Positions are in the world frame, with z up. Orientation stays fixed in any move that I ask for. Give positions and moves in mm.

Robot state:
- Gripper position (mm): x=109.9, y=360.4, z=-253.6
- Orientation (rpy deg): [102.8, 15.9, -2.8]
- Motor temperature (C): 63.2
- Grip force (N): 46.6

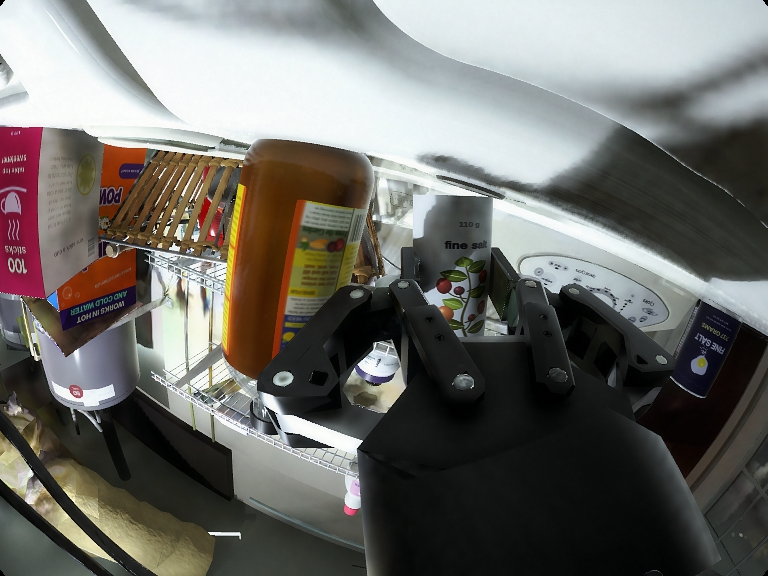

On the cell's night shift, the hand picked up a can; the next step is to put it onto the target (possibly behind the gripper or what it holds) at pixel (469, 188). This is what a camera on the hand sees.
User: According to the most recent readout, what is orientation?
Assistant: [102.8, 15.9, -2.8]
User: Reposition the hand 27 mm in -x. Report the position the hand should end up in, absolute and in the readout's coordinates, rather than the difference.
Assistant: x=82.9, y=360.4, z=-253.6
